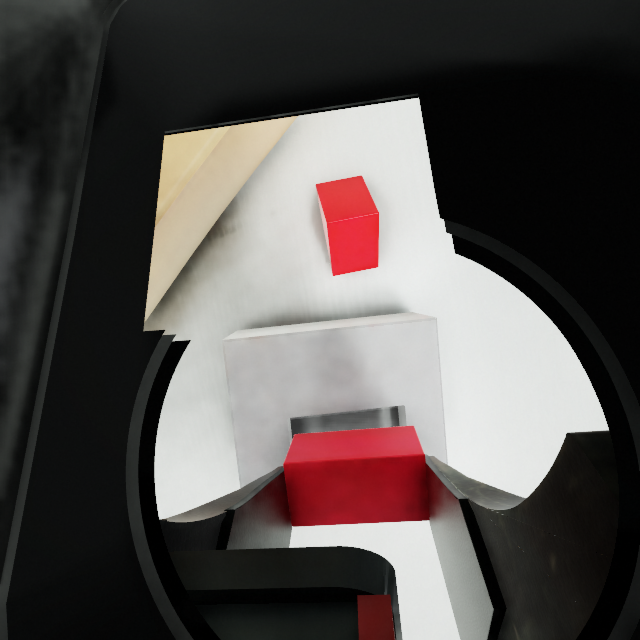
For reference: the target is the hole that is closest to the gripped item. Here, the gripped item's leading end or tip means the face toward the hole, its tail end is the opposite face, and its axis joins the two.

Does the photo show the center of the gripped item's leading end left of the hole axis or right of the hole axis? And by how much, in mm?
1.0 mm right

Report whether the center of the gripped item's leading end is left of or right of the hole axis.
right

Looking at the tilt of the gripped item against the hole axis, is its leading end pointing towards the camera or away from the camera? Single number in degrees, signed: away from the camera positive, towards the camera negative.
-1

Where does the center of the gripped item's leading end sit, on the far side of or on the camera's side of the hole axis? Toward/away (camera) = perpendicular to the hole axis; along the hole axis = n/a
far side

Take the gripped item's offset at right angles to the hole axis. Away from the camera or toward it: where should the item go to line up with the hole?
Toward it

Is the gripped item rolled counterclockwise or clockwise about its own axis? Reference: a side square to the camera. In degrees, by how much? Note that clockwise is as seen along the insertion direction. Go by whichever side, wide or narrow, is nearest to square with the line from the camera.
6° counterclockwise

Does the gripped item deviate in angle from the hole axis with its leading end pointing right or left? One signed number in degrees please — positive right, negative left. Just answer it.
8

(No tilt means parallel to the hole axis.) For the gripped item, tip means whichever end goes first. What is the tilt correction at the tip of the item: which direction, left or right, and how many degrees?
Left, 8°

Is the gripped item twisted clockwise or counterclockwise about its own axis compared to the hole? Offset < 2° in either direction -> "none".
none
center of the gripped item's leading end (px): (356, 457)
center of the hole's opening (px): (349, 441)
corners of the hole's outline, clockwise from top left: (287, 418), (405, 405), (410, 464), (293, 478)
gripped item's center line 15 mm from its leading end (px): (356, 476)
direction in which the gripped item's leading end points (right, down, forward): [0.09, -0.13, 0.99]
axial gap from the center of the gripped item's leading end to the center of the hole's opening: 12.1 mm
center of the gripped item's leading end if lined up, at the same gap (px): (352, 453)
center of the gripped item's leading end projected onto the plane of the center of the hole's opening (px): (352, 445)
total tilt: 8°
